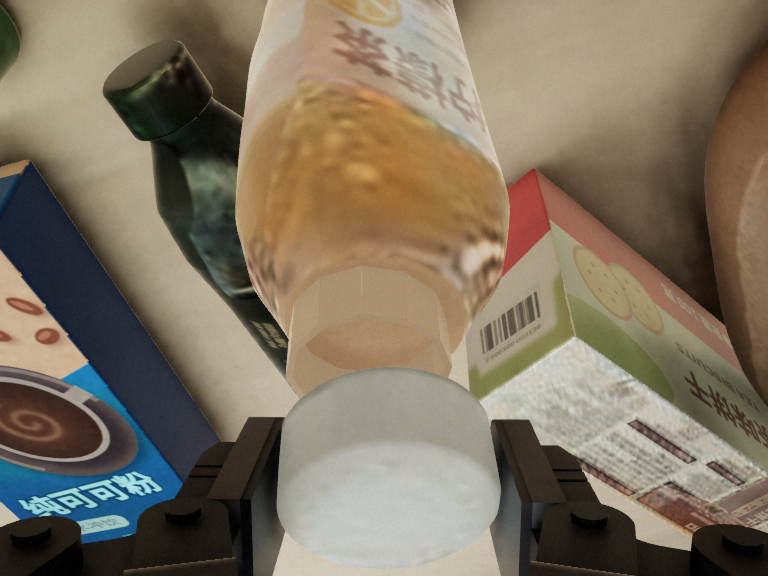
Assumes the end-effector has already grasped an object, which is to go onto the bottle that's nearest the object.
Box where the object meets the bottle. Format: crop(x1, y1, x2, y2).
crop(290, 210, 620, 540)
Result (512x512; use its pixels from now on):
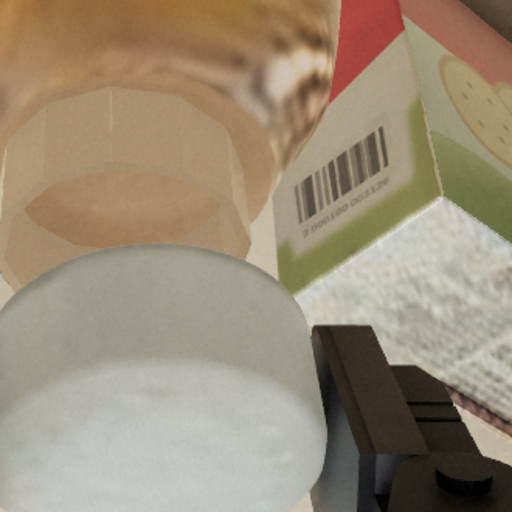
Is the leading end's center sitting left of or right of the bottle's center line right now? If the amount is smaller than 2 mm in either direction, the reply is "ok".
right
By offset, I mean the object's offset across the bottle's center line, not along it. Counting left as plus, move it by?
3.0 mm
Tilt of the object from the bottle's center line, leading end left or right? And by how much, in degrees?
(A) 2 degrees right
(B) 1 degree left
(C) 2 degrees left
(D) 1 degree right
C
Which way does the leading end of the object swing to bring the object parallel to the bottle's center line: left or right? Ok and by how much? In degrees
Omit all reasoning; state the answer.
right, 2 degrees
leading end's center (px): (147, 349)
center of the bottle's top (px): (122, 253)
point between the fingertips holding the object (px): (152, 416)
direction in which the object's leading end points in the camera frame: [-0.05, -0.66, 0.75]
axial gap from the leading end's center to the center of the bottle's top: 15.3 mm
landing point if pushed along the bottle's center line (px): (145, 253)
